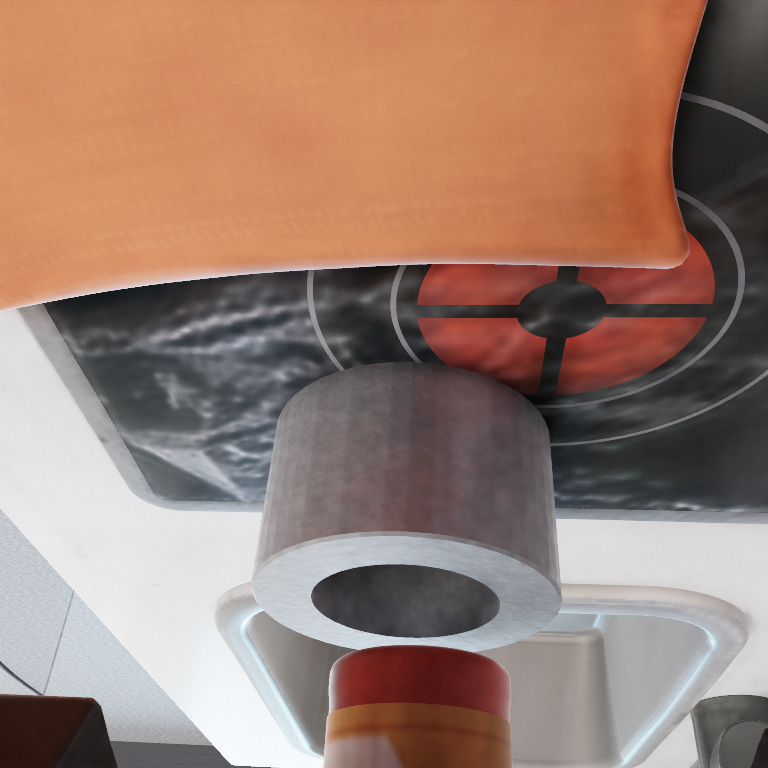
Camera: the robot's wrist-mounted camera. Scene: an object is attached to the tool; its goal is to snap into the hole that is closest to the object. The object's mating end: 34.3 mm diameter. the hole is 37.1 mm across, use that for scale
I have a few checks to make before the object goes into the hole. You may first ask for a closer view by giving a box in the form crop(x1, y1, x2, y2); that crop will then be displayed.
crop(190, 388, 570, 768)
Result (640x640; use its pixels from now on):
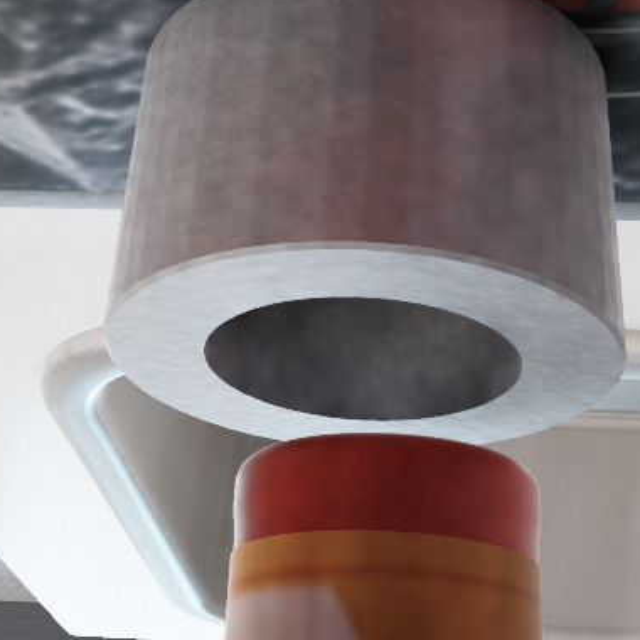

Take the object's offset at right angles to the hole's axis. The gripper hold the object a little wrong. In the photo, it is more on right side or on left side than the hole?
Right side

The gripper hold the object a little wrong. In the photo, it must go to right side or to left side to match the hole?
Left side

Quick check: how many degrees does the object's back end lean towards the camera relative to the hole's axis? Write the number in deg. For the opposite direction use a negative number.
-3

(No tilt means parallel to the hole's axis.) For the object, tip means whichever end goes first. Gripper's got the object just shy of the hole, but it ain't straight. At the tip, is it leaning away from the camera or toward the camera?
Toward

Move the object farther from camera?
No

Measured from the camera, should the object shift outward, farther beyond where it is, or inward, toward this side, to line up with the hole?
Inward
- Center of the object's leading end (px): (387, 468)
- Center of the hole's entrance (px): (362, 364)
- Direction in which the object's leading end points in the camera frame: [0.05, -0.83, 0.56]
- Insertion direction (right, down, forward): [0.06, -0.80, 0.60]
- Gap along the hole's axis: 11 mm
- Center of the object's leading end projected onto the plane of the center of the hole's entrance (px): (390, 377)
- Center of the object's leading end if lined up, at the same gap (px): (358, 456)
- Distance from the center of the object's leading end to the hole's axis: 5 mm
